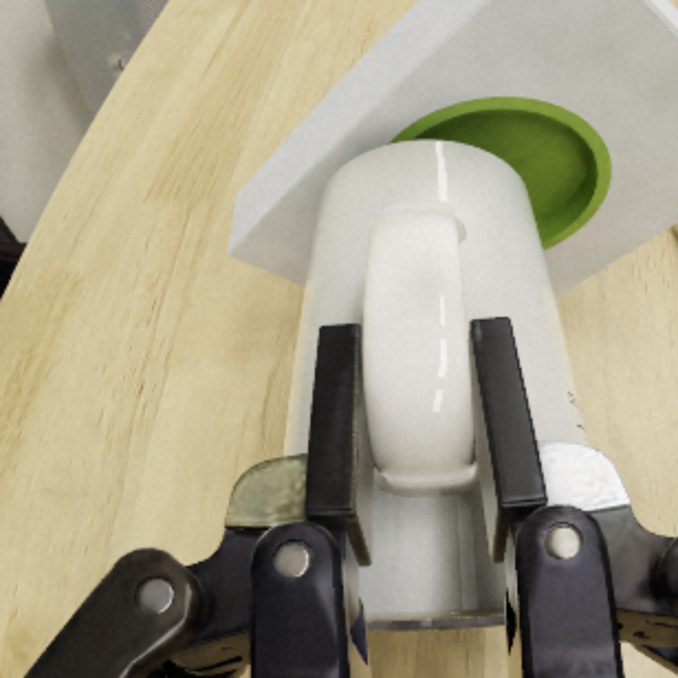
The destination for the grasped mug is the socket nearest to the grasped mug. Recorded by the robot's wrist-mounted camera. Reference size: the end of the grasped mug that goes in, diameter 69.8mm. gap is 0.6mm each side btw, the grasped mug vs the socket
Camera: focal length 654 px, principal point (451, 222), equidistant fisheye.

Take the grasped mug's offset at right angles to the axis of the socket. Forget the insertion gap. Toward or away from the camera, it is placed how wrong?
Too far away from the camera
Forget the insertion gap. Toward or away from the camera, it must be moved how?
Toward the camera
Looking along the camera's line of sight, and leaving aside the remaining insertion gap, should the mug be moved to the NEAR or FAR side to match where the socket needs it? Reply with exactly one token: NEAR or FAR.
NEAR
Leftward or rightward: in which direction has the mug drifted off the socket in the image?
Leftward
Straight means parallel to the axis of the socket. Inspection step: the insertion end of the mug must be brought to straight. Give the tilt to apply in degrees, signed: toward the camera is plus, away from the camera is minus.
-2°
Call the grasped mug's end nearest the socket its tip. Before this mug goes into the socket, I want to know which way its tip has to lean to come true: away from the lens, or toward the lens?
Away from the lens
